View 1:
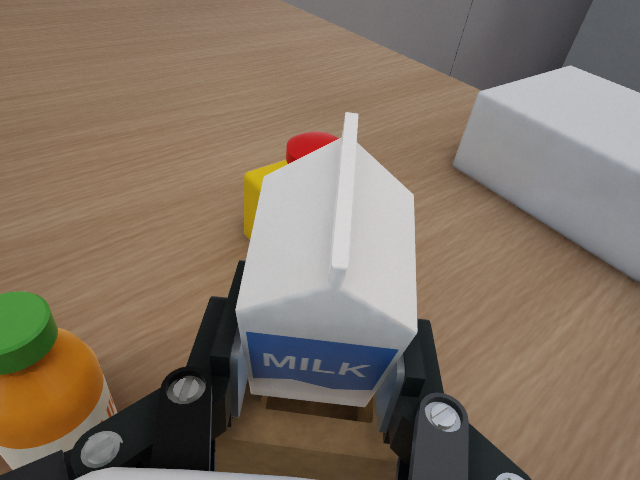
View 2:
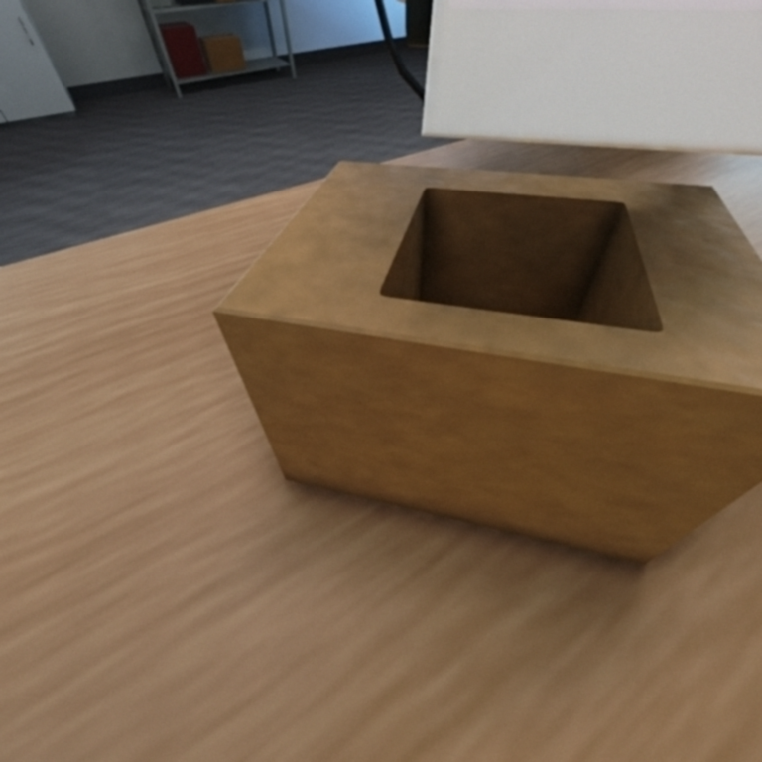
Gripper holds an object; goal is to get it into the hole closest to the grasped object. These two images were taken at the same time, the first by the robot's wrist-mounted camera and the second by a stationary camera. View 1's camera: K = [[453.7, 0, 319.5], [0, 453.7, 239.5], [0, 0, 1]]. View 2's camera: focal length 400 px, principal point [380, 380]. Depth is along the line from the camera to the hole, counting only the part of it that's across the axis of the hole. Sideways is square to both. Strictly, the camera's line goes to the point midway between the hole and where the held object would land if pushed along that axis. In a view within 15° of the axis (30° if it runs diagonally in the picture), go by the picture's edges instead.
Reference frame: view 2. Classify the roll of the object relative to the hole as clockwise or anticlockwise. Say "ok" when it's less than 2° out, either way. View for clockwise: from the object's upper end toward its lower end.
ok

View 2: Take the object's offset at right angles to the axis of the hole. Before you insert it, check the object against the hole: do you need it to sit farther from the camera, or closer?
Closer

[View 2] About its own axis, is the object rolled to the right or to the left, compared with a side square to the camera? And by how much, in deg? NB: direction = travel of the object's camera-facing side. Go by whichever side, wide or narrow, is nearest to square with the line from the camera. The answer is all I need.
8° right

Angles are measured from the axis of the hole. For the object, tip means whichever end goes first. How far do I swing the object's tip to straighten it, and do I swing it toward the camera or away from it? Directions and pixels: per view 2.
16°, away from the camera

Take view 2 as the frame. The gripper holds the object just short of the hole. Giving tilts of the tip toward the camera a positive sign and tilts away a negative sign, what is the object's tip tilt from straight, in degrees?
+16°

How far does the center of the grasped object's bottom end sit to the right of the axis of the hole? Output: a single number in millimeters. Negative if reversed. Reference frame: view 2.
4.2

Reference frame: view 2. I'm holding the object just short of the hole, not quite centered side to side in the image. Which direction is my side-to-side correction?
Leftward.
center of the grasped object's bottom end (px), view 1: [313, 345]
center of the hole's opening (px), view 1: [320, 366]
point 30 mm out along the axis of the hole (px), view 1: [330, 320]
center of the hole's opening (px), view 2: [516, 243]
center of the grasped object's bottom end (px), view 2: [569, 141]
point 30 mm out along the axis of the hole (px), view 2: [566, 37]
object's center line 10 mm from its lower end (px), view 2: [590, 62]
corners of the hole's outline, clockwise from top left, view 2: [425, 186], [624, 202], [665, 334], [377, 295]
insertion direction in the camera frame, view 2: [0.03, 0.67, 0.75]
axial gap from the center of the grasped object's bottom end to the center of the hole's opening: 16.9 mm
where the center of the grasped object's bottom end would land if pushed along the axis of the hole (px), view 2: [541, 238]
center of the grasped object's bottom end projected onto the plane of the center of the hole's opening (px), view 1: [309, 370]

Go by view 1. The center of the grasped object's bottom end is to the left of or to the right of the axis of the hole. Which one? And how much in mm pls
4.3 mm left

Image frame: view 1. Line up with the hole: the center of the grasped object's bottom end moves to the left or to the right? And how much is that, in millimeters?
4.3 mm right

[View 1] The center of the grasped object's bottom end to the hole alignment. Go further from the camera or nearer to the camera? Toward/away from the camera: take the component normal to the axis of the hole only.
further

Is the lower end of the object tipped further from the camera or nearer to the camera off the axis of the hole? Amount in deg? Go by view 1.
16° further
